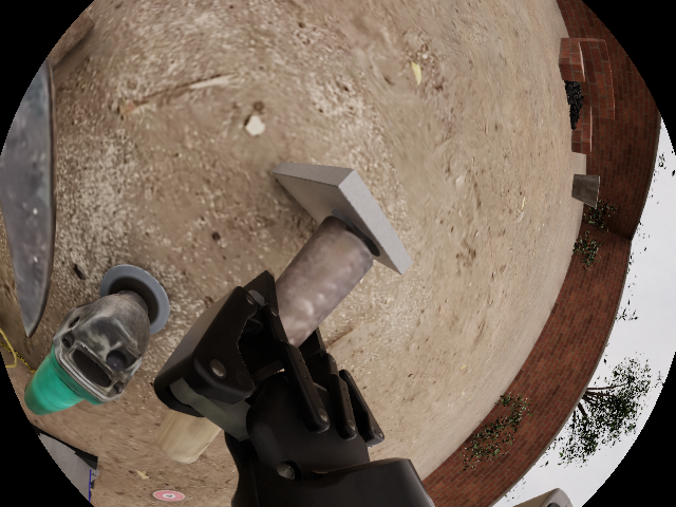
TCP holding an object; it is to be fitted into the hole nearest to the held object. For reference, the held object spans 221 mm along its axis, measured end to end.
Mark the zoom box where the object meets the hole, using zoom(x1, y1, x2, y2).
zoom(240, 150, 410, 320)
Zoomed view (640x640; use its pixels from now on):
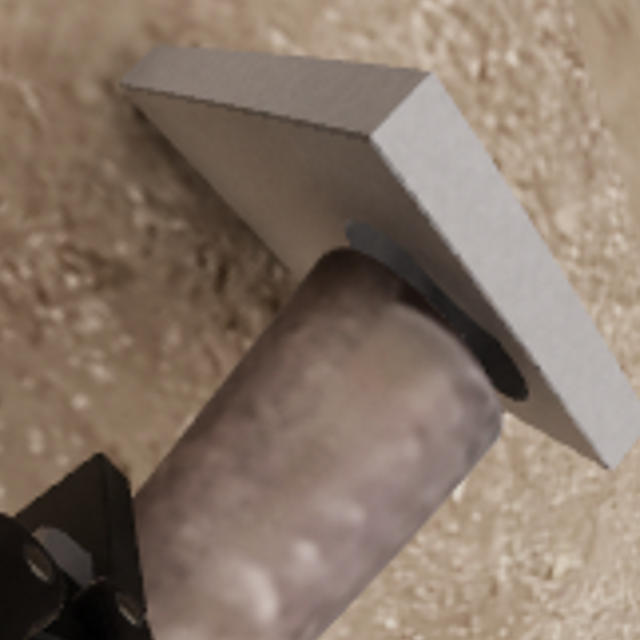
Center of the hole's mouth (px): [437, 314]

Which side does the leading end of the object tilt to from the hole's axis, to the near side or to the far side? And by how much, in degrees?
11.7° to the far side

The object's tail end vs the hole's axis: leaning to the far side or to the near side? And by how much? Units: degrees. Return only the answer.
11.7° to the near side
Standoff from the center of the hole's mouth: 9 mm

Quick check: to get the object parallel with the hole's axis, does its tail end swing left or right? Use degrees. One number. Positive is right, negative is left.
-0.7
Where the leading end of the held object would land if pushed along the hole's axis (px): [442, 313]

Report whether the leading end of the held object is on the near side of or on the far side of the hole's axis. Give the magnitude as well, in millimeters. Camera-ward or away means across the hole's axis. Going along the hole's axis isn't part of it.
Can't tell exactly from this view: probably between 12 mm to the near side and 4 mm to the far side. A closer look or another angle would help.
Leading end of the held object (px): [412, 347]

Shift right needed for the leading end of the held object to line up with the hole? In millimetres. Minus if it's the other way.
-1
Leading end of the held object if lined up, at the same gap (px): [408, 348]
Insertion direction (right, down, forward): [0.65, -0.75, 0.12]
